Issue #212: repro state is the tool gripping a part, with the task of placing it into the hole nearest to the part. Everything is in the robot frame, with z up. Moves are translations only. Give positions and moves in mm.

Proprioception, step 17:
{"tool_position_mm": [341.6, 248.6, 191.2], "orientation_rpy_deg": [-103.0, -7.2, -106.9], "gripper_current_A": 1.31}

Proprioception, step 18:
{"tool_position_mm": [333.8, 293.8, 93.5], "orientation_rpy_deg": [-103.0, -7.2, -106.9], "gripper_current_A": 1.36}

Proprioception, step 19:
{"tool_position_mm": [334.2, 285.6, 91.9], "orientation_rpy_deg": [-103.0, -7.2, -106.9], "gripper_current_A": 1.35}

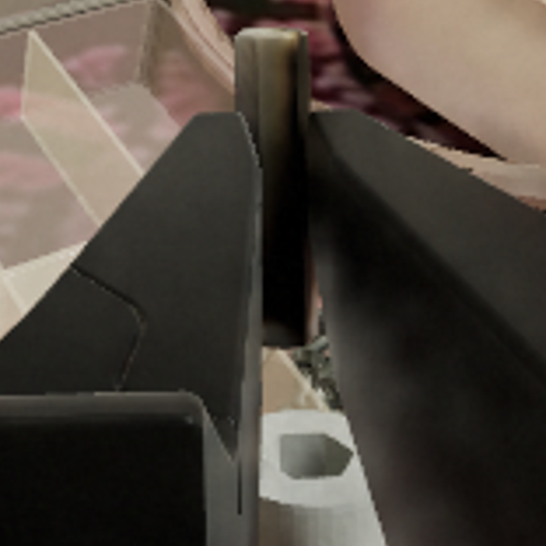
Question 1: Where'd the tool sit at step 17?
[341.6, 248.6, 191.2]
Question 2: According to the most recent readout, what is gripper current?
1.35 A
